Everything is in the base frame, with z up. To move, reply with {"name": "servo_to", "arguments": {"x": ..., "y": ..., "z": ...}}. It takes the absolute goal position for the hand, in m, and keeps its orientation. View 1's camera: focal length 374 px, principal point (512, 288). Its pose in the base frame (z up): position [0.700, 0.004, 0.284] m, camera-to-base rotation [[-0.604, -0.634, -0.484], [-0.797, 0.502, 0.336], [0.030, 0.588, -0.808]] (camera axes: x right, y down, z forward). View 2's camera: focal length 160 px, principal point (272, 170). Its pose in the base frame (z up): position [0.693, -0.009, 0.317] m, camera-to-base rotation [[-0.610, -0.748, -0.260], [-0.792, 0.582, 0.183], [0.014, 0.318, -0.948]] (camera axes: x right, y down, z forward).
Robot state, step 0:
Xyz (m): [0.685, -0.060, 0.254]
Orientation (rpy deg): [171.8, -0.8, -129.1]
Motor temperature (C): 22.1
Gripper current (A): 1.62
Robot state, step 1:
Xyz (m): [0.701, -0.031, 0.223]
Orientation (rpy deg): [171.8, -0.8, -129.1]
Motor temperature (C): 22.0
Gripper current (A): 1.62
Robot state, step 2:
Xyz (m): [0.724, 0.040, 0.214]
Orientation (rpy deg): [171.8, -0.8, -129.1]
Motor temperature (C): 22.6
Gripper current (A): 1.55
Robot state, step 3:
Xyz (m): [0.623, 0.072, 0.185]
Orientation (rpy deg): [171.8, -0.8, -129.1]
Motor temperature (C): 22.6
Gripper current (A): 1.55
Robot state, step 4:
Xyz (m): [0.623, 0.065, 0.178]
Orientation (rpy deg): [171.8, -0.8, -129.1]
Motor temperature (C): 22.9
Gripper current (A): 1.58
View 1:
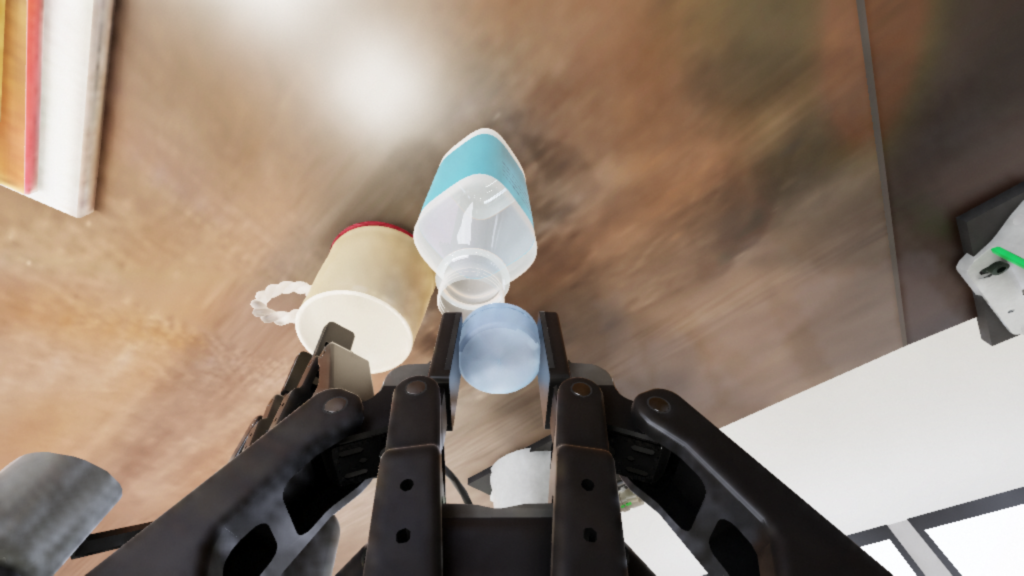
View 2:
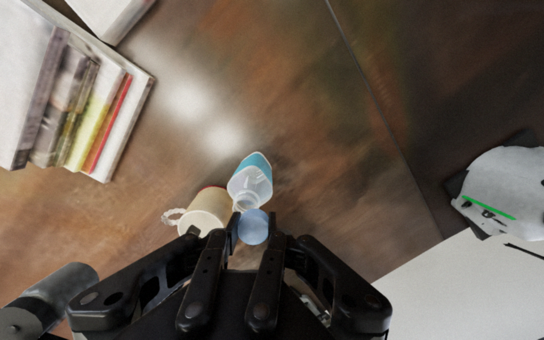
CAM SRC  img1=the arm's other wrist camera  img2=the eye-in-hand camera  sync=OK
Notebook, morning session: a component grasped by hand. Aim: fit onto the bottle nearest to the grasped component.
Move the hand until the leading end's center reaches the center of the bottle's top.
{"name": "servo_to", "arguments": {"x": 0.636, "y": 0.069, "z": 0.167}}

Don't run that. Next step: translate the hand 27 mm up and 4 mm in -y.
{"name": "servo_to", "arguments": {"x": 0.623, "y": 0.061, "z": 0.205}}
